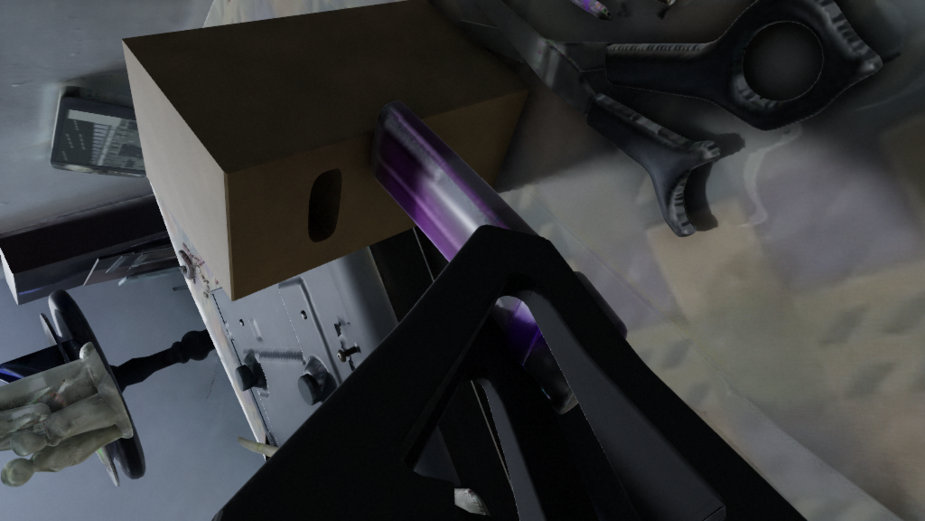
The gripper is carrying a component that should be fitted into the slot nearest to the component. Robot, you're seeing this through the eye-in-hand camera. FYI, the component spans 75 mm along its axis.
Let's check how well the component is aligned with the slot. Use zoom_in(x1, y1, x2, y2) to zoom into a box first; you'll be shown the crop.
zoom_in(180, 0, 550, 370)
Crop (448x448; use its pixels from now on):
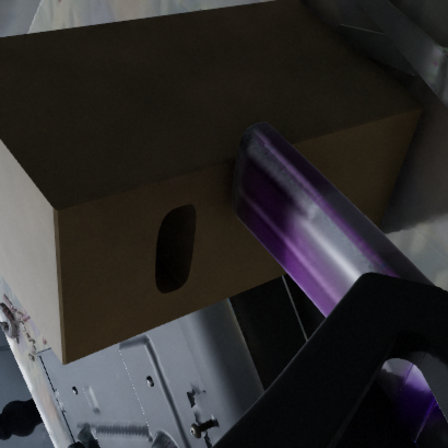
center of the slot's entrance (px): (174, 252)
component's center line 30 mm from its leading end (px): (335, 266)
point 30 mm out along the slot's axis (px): (258, 351)
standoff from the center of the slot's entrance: 1.6 mm
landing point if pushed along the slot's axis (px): (243, 165)
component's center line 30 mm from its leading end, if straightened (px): (342, 265)

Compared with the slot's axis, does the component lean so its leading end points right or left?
right

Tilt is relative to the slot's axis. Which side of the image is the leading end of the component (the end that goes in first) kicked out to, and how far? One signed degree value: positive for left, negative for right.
-2.2°

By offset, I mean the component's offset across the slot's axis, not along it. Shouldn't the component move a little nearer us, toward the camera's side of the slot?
No

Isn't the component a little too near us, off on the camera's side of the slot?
Yes

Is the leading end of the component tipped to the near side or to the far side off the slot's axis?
far side

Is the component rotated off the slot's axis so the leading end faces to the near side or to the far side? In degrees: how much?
far side, 3.1 deg
